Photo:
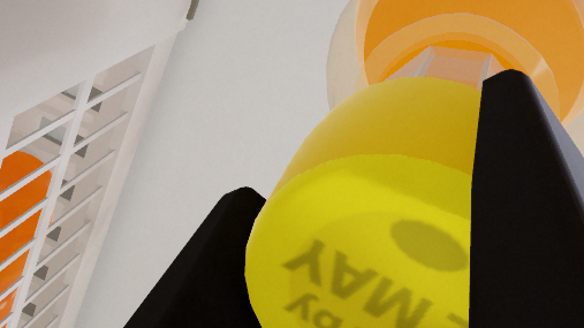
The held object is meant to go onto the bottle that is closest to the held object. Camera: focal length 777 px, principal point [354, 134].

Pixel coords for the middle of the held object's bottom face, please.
[425, 197]
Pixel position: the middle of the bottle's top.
[439, 157]
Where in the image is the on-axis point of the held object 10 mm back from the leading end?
[409, 248]
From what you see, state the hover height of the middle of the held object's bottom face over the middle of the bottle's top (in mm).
18.7
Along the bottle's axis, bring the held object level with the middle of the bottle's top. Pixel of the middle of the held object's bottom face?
[445, 137]
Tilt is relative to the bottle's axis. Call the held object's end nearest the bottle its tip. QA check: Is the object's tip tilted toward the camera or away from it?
The tip is tilted 5° toward the camera.
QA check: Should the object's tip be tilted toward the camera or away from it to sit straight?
The tip should be tilted 5° away from the camera.
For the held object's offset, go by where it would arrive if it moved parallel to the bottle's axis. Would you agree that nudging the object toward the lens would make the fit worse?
Yes
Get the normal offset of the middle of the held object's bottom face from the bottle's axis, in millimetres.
2.9
